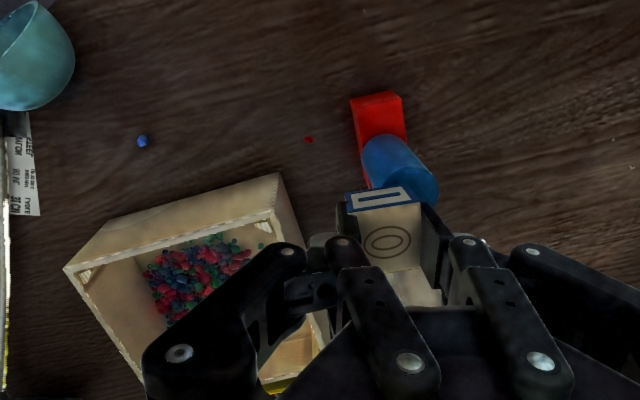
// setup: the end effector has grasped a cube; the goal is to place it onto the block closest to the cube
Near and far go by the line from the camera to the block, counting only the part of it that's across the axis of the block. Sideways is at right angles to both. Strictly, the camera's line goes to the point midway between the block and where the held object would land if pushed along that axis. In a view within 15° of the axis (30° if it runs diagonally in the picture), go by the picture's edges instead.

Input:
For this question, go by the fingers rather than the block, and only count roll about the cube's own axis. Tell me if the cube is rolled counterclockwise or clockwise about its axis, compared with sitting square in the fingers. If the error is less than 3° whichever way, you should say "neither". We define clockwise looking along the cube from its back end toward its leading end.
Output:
counterclockwise

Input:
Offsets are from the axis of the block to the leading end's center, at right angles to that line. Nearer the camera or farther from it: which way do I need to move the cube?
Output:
Nearer the camera.

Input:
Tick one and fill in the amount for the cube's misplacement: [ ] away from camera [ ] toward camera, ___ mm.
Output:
Away from camera, 0.9 mm
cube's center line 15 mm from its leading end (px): [383, 229]
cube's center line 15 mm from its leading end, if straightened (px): [384, 233]

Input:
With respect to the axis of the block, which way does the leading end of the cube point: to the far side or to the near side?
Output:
far side

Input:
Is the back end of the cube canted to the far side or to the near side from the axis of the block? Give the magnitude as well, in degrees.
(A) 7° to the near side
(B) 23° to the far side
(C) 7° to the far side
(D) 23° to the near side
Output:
A
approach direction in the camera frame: [-0.05, -0.42, 0.90]
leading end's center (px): [378, 217]
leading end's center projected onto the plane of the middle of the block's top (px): [376, 213]
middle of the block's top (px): [409, 195]
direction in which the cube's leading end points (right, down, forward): [-0.02, -0.30, 0.95]
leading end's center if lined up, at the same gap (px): [411, 199]
